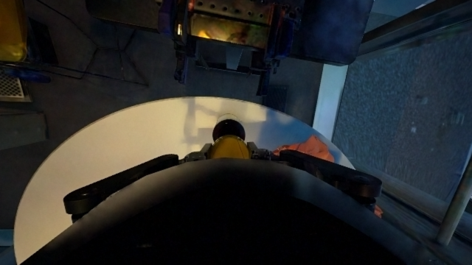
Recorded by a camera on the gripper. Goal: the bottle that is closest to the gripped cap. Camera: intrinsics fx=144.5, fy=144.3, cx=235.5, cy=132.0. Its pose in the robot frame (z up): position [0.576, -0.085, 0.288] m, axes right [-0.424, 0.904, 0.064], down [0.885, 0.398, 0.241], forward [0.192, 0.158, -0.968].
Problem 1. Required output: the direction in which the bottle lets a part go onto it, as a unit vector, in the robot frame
[0.00, 0.00, -1.00]
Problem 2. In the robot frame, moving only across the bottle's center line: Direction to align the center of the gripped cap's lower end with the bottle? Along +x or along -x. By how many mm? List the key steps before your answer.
Move right ≈ 0.7 mm, along [-0.47, 0.89, 0.00]
Move farther from the camera ≈ -2.7 mm, along [0.89, 0.47, 0.00]
x: 0.7 × -0.47 + -2.7 × 0.89 = -2.7 mm
Answer: -x, 2.7 mm
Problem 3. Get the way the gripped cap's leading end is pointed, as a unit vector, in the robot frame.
[0.08, 0.04, -1.00]
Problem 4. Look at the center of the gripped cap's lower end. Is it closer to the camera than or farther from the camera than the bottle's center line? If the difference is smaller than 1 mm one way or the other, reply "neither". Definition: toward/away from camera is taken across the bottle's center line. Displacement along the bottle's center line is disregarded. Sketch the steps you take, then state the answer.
Leading end at (229, 152), bottle at (229, 140)
Gap along the axis ≈ 34.0 mm
Pushed straight on, it lands at (229, 142)
Its miss has a component of 2.0 px farther from the camera
Scale that way ≈ 0.72 px/mm
Offset = 2.0 / 0.72 = 2.8 mm
Answer: farther
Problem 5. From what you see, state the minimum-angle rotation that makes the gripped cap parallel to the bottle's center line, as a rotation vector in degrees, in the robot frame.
[-2, 4, 0]
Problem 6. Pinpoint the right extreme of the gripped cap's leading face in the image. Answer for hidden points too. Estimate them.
(247, 151)
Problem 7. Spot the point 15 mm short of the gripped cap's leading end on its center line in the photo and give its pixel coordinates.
(229, 156)
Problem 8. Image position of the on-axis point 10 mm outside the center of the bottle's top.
(229, 143)
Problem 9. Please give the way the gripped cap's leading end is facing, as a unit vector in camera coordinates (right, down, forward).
[-0.06, -0.16, 0.99]
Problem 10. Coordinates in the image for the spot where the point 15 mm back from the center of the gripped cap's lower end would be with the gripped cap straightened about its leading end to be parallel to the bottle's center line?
(229, 158)
